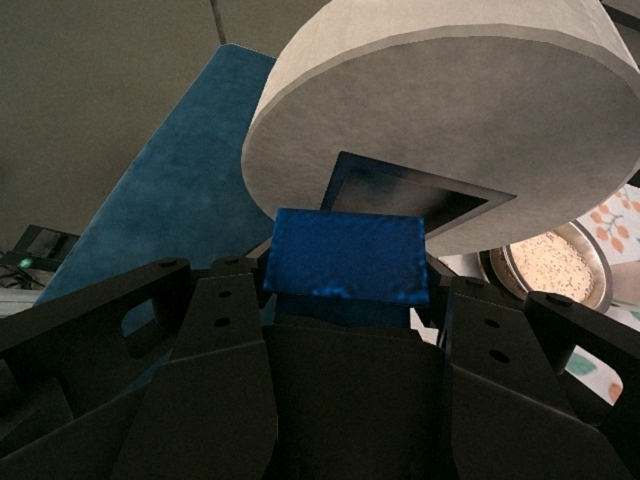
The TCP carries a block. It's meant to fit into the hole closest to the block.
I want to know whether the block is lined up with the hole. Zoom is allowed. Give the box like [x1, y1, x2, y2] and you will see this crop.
[170, 80, 550, 460]
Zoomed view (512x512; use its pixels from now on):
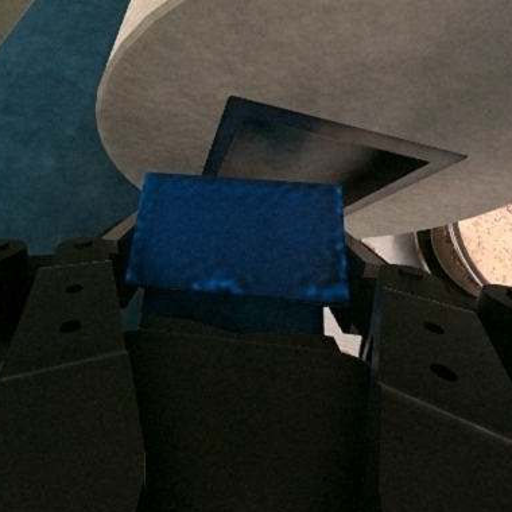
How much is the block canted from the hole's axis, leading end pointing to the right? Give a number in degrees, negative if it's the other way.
-3.2
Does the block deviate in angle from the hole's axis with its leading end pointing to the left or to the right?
left
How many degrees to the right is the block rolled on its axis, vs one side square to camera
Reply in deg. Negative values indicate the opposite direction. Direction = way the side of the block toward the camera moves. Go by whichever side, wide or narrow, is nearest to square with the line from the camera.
+1.8
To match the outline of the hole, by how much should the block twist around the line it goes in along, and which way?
Clockwise, 12.4°.
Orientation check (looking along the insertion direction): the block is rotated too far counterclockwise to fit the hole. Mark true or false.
True
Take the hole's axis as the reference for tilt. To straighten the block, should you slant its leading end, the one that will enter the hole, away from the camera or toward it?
away
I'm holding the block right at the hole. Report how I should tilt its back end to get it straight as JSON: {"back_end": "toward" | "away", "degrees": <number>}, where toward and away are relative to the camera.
{"back_end": "toward", "degrees": 1.8}
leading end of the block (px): (235, 211)
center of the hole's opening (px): (293, 182)
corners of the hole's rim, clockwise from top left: (244, 115), (431, 162), (321, 220), (207, 195)
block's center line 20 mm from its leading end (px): (231, 257)
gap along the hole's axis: 16.1 mm
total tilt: 3.7 degrees
